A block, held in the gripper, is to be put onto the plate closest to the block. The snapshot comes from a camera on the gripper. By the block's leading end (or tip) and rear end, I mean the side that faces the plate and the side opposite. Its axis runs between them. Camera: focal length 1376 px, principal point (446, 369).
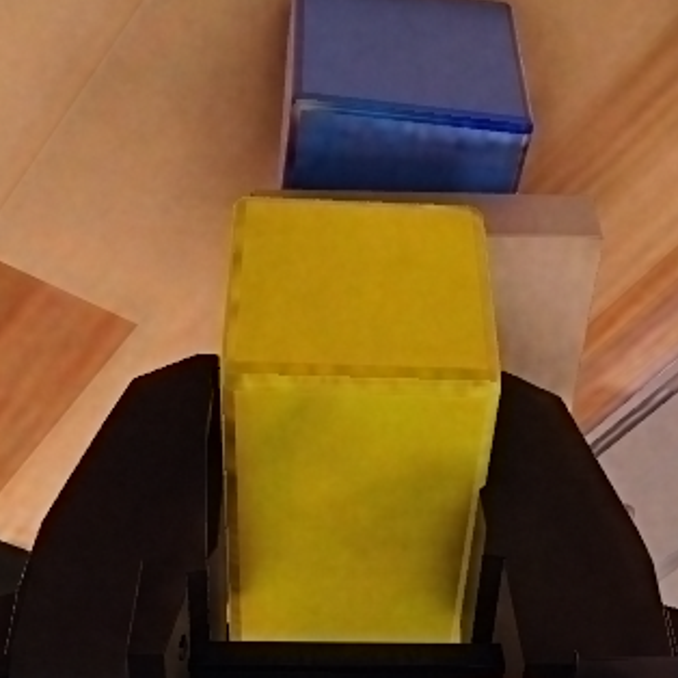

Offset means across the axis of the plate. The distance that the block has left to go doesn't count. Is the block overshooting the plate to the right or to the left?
left

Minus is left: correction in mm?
9 mm

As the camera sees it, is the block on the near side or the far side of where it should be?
the near side

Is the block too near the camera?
Yes
